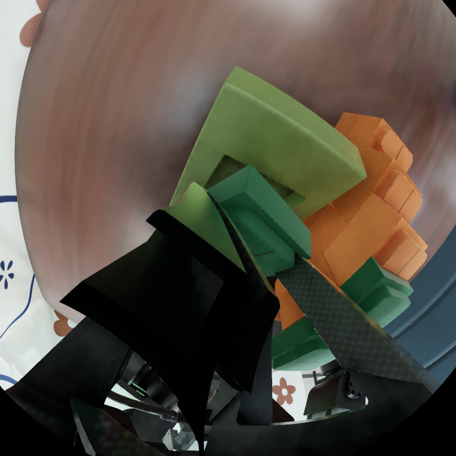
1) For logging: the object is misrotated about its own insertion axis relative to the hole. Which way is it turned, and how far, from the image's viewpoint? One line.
clockwise 19.8 degrees
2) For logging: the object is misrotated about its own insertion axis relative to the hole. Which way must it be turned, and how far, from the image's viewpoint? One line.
counterclockwise 19.8 degrees
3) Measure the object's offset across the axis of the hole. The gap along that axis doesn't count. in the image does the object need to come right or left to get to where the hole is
left
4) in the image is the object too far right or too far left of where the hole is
too far right
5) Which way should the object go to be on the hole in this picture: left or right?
left
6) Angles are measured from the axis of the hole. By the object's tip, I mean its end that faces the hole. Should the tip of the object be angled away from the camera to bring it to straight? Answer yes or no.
no
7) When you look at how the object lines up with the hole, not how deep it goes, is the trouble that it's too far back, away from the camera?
No
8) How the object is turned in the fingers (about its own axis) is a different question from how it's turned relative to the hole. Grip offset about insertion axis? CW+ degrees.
+9.2°
